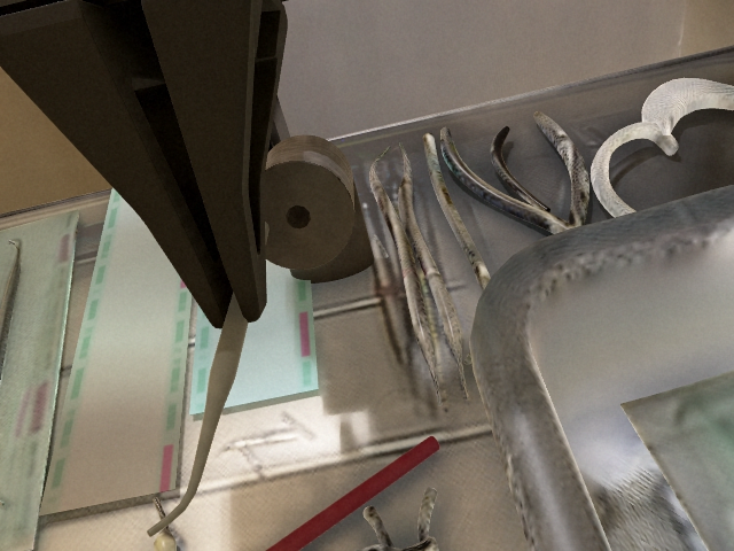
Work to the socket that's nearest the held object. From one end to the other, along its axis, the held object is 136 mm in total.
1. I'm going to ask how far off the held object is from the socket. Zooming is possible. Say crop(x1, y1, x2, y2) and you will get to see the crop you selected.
crop(190, 150, 330, 290)
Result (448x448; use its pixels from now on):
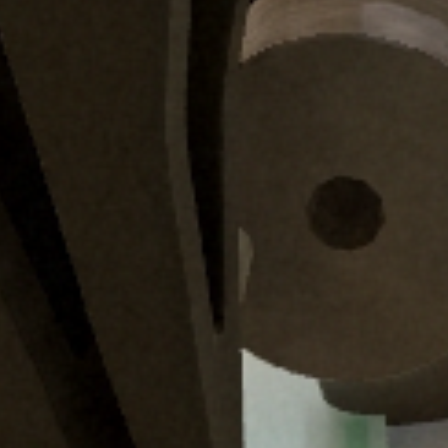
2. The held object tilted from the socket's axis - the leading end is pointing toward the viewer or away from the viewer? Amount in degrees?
Hard to tell from this view: somewhere between 30 deg toward and 25 deg away. A closer look or another angle would help.
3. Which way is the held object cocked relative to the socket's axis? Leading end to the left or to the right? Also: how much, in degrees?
Unclear from this view: probably between 36 deg left and 20 deg right. A closer look or another angle would help.
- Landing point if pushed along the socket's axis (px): (228,240)
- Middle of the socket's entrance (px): (345,213)
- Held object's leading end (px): (226,245)
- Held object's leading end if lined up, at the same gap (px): (344,218)
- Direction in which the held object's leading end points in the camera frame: [-0.04, -0.40, 0.92]
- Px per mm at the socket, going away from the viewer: 9.6
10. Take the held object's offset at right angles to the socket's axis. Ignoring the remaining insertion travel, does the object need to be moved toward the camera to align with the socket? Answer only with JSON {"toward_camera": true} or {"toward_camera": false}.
{"toward_camera": true}
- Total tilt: 3 deg
